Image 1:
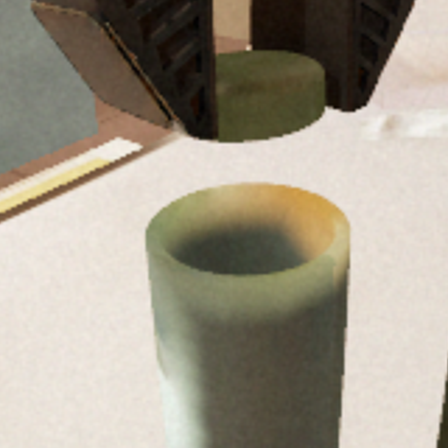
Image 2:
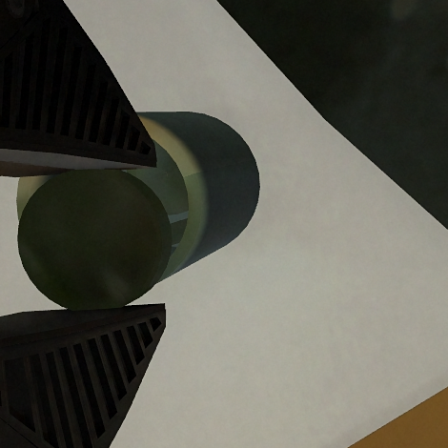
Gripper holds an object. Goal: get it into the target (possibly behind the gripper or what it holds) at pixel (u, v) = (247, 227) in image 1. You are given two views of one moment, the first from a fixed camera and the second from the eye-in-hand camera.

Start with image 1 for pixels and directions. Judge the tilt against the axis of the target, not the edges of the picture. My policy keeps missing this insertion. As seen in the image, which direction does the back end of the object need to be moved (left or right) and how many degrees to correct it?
Right, 2 degrees
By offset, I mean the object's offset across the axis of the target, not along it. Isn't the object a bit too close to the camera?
Yes
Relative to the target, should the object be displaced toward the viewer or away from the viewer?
Away from the viewer
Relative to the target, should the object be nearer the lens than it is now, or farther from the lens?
Farther
